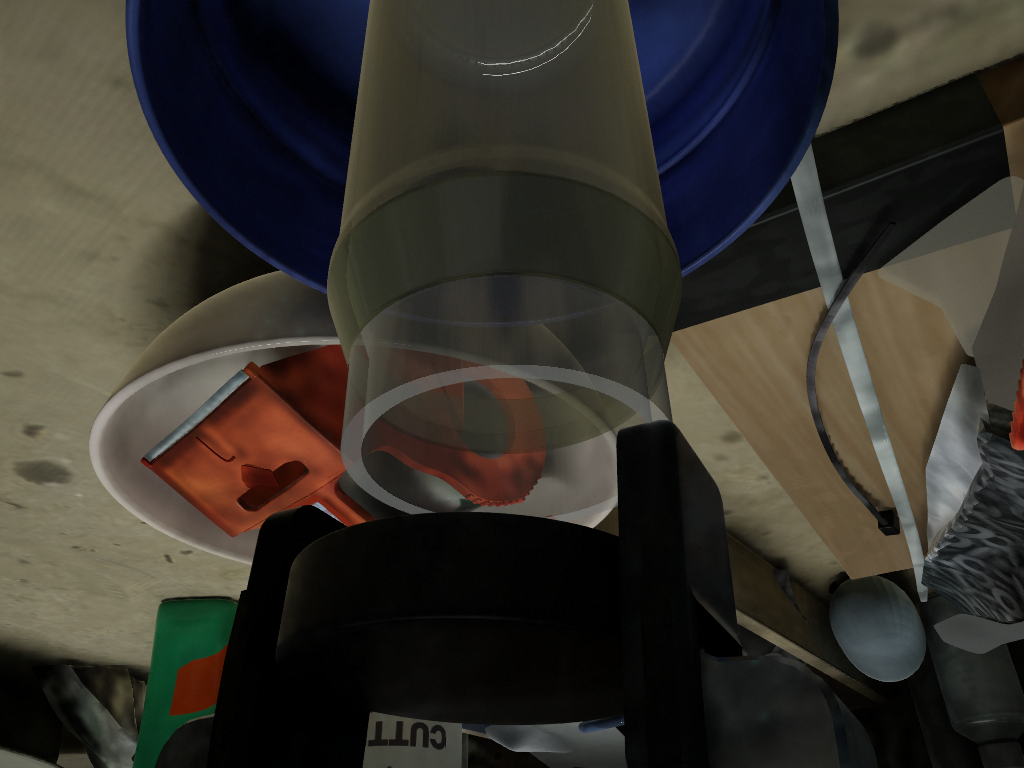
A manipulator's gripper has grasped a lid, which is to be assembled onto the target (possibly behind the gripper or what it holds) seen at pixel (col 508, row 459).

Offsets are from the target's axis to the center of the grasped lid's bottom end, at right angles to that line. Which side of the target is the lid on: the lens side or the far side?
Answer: the far side

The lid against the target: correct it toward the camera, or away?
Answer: toward the camera

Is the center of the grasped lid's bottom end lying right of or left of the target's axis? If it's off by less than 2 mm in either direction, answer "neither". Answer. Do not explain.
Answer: Left

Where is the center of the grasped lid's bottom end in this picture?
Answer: [485, 592]

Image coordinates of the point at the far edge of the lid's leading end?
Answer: [488, 648]

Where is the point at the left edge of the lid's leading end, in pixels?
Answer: [294, 585]

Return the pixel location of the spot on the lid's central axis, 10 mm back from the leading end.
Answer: [481, 671]

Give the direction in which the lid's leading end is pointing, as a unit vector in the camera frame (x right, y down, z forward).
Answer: [0.03, -0.83, 0.55]

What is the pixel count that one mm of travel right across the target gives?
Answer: 8.2

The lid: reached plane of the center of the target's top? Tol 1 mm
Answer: No

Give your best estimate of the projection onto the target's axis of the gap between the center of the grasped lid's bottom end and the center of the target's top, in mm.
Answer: 11

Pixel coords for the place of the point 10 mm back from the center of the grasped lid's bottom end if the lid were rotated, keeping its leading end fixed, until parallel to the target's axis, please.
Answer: [485, 671]

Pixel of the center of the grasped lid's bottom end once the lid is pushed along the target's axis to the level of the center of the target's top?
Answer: [485, 515]
